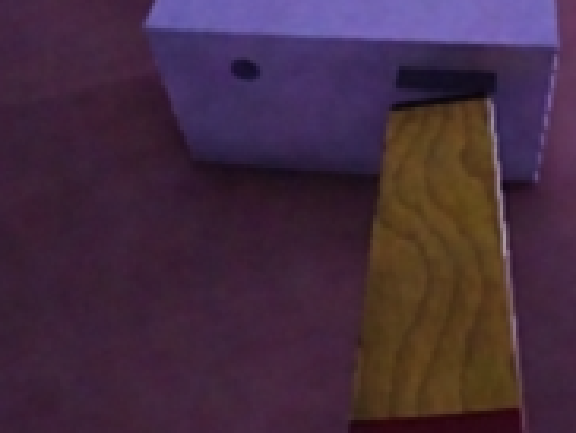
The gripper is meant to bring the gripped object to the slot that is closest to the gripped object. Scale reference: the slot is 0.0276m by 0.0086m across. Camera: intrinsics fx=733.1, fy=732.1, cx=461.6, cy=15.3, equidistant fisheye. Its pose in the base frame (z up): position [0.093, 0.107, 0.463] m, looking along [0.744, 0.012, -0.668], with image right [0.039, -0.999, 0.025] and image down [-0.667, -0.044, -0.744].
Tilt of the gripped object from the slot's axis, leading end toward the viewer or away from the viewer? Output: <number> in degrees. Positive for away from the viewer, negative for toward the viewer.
16
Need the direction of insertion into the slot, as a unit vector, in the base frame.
[1.00, 0.00, 0.00]
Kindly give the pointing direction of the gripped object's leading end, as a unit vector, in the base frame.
[0.96, 0.06, -0.27]
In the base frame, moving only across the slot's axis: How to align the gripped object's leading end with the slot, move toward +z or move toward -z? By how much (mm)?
0 mm
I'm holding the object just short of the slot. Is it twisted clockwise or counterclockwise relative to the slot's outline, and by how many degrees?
Counterclockwise, 10 degrees.
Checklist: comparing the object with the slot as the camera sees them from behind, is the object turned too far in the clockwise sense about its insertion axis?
No
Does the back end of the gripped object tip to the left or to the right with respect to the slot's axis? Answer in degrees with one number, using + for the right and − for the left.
2
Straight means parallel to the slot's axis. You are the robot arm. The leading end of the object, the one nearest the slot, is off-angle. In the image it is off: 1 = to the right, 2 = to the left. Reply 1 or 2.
2
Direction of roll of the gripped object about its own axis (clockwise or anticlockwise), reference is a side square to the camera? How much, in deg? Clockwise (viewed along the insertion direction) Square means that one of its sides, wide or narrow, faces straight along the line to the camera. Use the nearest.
anticlockwise, 9 deg
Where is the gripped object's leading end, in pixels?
[440, 98]
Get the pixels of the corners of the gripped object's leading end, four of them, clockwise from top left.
[393, 102], [485, 89], [486, 95], [395, 107]
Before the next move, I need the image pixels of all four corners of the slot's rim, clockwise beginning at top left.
[393, 67], [497, 71], [495, 93], [394, 89]
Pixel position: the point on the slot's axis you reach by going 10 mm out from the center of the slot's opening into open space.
[442, 108]
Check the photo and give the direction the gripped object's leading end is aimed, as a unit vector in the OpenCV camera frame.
[-0.03, -0.44, 0.90]
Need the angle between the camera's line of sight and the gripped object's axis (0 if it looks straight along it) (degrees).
33 deg
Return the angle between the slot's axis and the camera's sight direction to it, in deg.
47 deg
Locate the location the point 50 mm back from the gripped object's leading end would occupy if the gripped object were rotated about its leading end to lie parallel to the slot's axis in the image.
[426, 267]
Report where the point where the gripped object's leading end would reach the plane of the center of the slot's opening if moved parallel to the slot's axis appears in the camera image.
[441, 79]
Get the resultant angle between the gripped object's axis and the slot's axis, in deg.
16 deg
